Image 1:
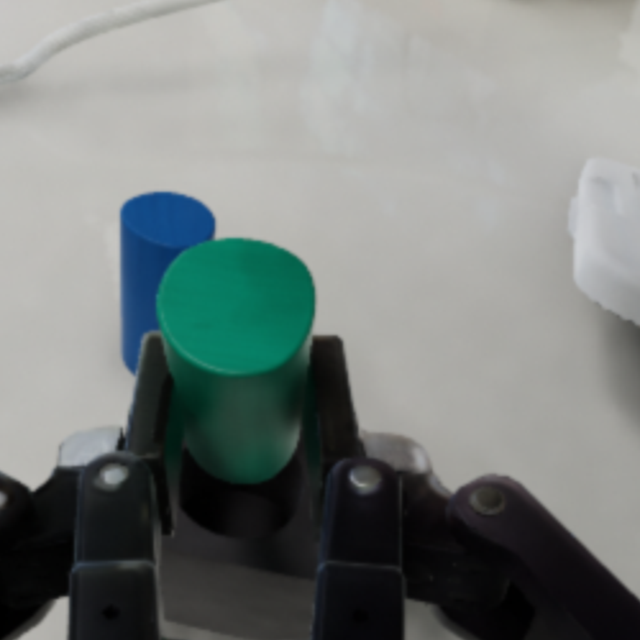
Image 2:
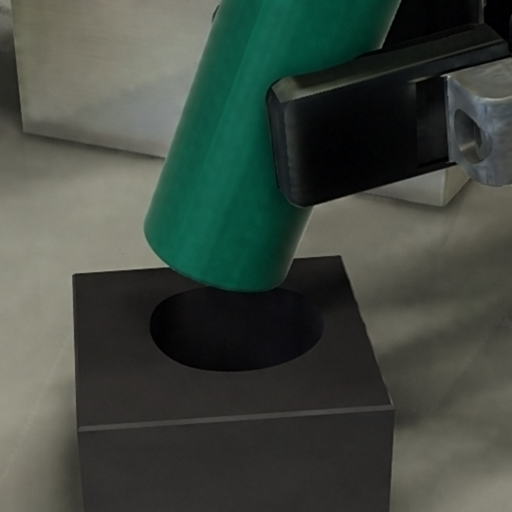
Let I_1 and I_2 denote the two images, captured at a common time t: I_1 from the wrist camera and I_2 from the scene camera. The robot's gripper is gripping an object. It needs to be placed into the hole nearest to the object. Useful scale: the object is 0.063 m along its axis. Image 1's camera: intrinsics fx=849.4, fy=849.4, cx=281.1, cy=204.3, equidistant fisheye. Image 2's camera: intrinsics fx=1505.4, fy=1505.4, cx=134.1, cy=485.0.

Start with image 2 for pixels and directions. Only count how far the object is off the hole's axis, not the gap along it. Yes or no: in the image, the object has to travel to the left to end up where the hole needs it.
No

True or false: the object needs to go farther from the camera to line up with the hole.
True

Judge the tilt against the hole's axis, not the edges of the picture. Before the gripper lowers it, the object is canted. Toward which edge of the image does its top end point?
Right
